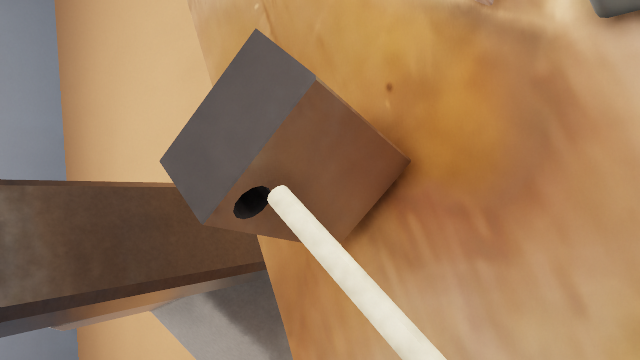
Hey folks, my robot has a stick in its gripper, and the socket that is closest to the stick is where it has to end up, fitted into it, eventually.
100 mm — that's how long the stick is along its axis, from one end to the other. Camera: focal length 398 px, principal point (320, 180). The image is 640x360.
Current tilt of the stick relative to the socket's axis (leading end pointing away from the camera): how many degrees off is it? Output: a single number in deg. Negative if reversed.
+1

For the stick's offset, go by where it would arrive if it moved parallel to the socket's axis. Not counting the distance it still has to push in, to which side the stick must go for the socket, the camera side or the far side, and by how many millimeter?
To the far side, 4.9 mm.

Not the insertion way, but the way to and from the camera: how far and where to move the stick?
4.9 mm farther from the camera
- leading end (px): (277, 194)
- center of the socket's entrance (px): (252, 202)
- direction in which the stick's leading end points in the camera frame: [-0.60, -0.59, 0.54]
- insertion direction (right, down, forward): [-0.60, -0.61, 0.52]

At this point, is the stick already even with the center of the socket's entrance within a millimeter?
no
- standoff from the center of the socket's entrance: 5.8 mm
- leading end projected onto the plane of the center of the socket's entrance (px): (262, 177)
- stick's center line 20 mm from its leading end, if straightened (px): (340, 267)
